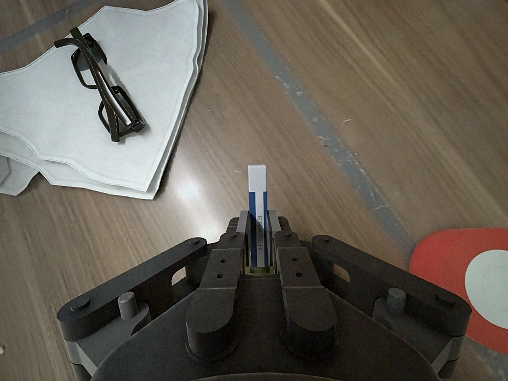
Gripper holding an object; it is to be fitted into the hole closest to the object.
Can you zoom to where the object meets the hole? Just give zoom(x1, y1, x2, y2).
zoom(210, 180, 310, 280)
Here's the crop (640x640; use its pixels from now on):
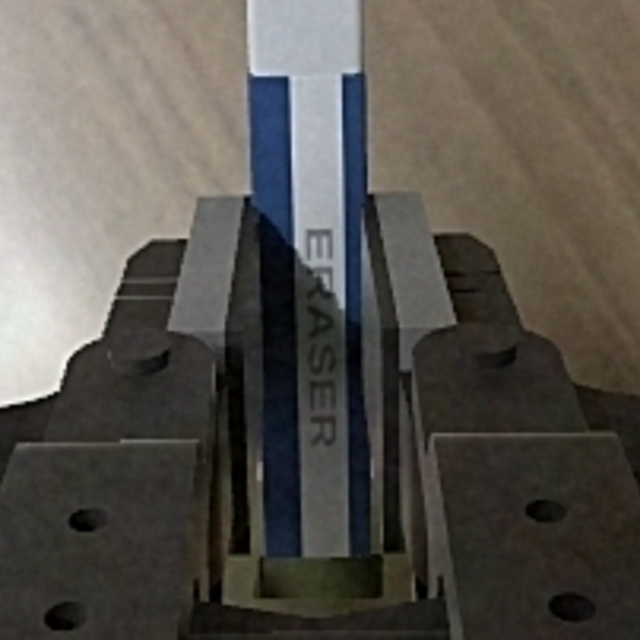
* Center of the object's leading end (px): [317, 541]
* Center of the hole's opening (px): [318, 576]
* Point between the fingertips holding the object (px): [312, 301]
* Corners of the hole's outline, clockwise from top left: [259, 555], [382, 554], [382, 598], [251, 599]
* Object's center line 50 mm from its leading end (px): [307, 136]
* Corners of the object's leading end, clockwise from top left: [265, 524], [368, 521], [372, 558], [264, 561]
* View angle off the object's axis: 56°
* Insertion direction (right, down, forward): [0.04, 0.99, 0.16]
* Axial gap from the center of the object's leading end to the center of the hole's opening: 0.0070 m
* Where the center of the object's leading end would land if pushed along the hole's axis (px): [319, 596]
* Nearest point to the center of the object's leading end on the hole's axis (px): [316, 521]
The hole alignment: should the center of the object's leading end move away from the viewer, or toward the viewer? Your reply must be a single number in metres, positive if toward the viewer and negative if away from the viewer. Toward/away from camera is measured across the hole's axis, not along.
-0.0048
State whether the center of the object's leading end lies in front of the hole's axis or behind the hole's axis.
In front
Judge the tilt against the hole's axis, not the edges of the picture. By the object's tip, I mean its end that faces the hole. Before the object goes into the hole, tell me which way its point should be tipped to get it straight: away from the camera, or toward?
Toward
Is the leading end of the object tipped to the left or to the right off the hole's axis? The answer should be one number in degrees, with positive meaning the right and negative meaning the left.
-1
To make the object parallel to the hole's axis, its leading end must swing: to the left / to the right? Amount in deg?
Right, 1°
